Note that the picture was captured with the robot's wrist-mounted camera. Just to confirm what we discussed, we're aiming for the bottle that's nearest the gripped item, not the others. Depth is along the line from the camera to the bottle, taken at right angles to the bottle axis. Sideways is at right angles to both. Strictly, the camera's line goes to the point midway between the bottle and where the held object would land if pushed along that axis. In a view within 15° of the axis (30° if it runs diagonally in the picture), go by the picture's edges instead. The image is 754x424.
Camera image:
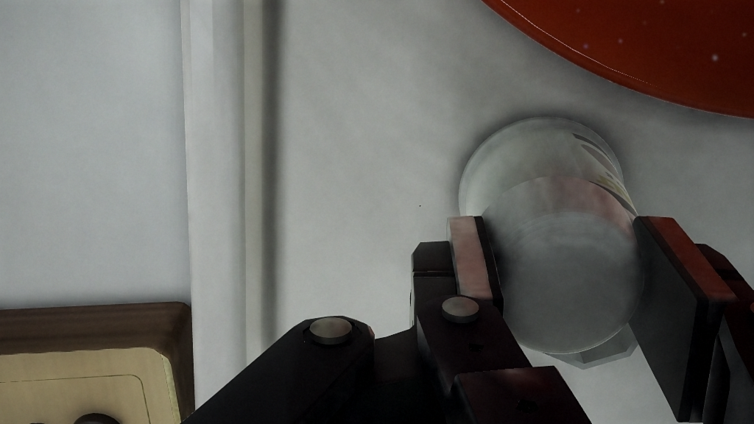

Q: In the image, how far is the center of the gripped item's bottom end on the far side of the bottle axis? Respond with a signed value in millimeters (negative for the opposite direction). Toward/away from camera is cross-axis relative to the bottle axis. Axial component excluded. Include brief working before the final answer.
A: Leading end at (551, 253), bottle at (591, 314)
Gap along the axis ≈ 4.5 mm
Pushed straight on, it lands at (547, 244)
Its miss has a component of 82.0 px toward the camera
Scale that way ≈ 4.36 px/mm
Offset = 82.0 / 4.36 = 18.8 mm
Answer: -18.8
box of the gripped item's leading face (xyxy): [468, 176, 635, 326]
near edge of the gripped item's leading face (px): (521, 183)
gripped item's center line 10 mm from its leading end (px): (560, 277)
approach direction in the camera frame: [0.01, -0.39, 0.92]
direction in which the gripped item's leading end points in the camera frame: [0.01, -0.38, 0.92]
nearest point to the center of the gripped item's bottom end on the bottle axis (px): (596, 326)
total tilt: 0°
